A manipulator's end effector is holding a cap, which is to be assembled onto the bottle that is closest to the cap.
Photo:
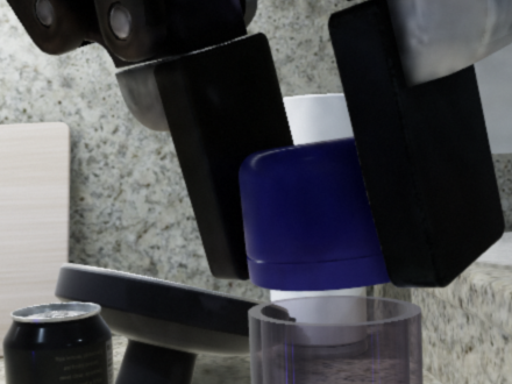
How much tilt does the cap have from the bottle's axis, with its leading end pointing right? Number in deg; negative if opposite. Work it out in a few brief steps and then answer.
Leading end at (345, 269)
10 mm back along its center line: (337, 205)
If it were straight, that would be at (343, 204)
The difference has a component of 6.1 px left
At about 6.63 px/mm, that's 6.1 / 6.63 = 0.9 mm
Its top leans asin(0.9 / 10) = 5° that way, so its leading end points right
Answer: 5

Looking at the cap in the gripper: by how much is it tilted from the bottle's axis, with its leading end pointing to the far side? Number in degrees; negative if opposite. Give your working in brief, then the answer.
If it were straight, the cap would be seen about 83° from end-on
It's seen about 79° from end-on
Its top leans 83 - 79 = 4° to the near side, so its leading end points to the far side
Answer: 4

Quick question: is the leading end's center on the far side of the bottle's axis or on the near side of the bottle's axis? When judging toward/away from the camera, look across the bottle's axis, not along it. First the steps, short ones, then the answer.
Leading end at (345, 269), bottle at (332, 309)
Gap along the axis ≈ 5.3 mm
Pushed straight on, it lands at (346, 302)
Its miss has a component of 6.1 px to the far side
Scale that way ≈ 1.14 px/mm
Offset = 6.1 / 1.14 = 5.4 mm
Answer: far side

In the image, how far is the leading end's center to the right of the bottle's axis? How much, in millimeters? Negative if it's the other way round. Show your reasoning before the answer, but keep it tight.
Leading end at (345, 269), bottle at (332, 309)
Gap along the axis ≈ 5.3 mm
Pushed straight on, it lands at (346, 302)
Its miss has a component of 14.2 px right
Scale that way ≈ 6.69 px/mm
Offset = 14.2 / 6.69 = 2.1 mm
Answer: 2.1
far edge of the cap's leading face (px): (344, 253)
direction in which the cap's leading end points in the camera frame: [0.15, 0.98, 0.12]
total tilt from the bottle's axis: 6°
